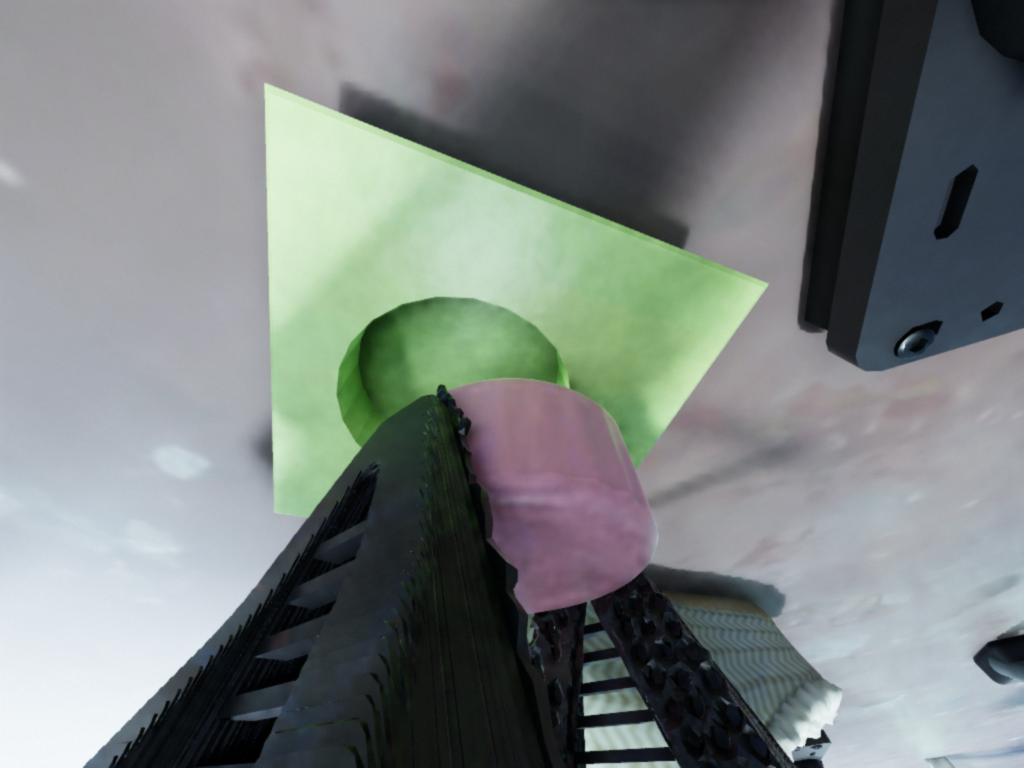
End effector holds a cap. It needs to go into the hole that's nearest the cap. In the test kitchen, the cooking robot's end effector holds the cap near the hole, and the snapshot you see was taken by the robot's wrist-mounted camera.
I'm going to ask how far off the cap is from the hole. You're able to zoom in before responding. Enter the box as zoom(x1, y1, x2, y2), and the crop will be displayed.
zoom(210, 170, 710, 670)
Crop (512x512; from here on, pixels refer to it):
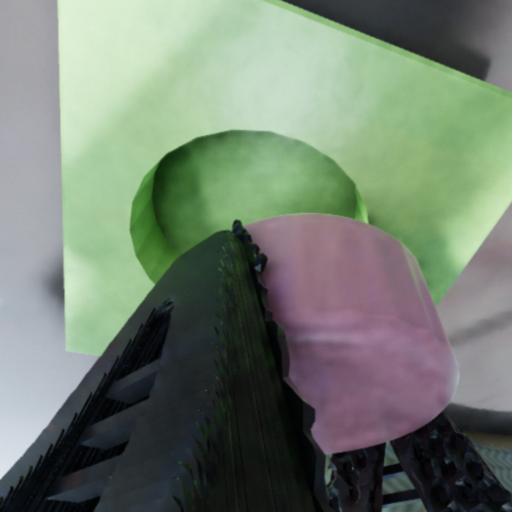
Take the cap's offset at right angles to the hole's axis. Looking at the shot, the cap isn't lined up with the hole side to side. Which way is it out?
Right
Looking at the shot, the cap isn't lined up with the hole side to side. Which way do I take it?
Left
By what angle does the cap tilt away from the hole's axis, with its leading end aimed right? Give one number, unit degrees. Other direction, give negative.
0
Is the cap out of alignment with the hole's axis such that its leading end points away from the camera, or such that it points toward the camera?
Toward
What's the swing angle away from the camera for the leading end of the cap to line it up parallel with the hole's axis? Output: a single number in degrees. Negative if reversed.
10
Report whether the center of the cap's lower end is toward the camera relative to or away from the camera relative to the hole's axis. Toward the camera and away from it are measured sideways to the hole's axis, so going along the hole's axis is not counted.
Away
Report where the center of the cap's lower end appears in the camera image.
(303, 295)
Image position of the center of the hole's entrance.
(253, 244)
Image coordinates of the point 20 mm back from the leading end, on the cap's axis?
(308, 382)
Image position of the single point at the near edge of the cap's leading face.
(311, 208)
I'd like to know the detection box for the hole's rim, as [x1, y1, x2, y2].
[129, 129, 369, 325]
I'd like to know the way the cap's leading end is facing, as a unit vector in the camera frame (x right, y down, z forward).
[-0.05, -0.66, 0.75]
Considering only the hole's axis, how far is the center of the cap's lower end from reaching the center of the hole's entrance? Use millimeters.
7.7 mm
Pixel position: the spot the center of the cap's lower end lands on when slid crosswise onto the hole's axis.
(251, 265)
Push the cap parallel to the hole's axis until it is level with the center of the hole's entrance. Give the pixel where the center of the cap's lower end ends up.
(302, 273)
